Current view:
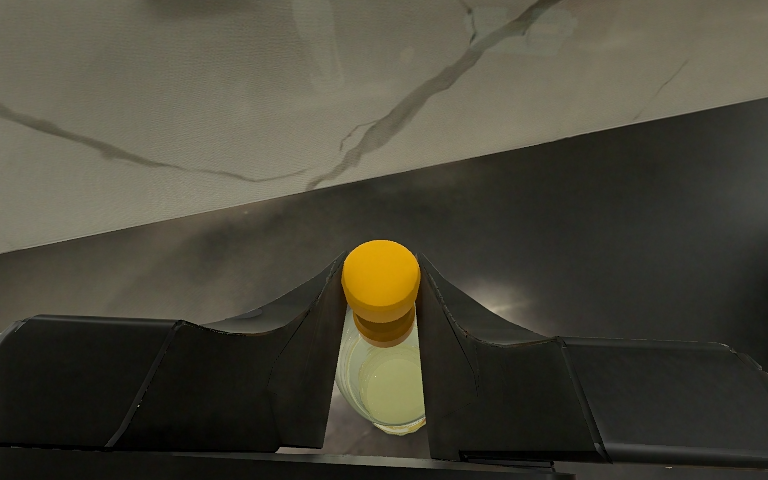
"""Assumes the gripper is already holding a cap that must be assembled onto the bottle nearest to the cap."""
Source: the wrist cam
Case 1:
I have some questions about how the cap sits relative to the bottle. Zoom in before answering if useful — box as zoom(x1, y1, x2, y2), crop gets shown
zoom(290, 240, 420, 370)
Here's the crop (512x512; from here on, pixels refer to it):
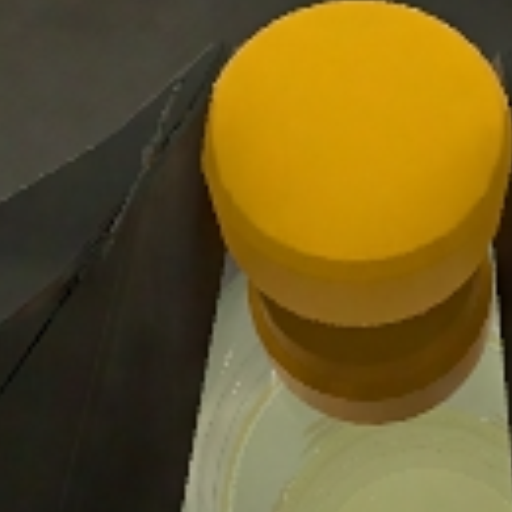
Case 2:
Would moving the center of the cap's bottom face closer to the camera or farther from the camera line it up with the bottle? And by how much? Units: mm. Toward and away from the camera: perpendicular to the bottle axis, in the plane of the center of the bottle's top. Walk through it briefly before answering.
Lower end at [359, 185], bottle at [365, 253]
Gap along the axis ≈ 11.4 mm
Pushed straight on, it lands at [366, 228]
Its miss has a component of 25.0 px farther from the camera
Scale that way ≈ 7.63 px/mm
Offset = 25.0 / 7.63 = 3.3 mm
Answer: 3.3 mm closer
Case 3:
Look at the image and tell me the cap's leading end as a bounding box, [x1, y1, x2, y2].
[215, 62, 501, 327]
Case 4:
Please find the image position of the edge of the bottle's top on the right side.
[477, 234]
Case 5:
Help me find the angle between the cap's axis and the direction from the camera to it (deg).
24
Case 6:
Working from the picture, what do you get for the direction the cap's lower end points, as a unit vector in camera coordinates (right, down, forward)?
[0.01, 0.55, 0.84]
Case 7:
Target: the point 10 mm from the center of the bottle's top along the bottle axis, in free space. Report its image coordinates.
[359, 217]
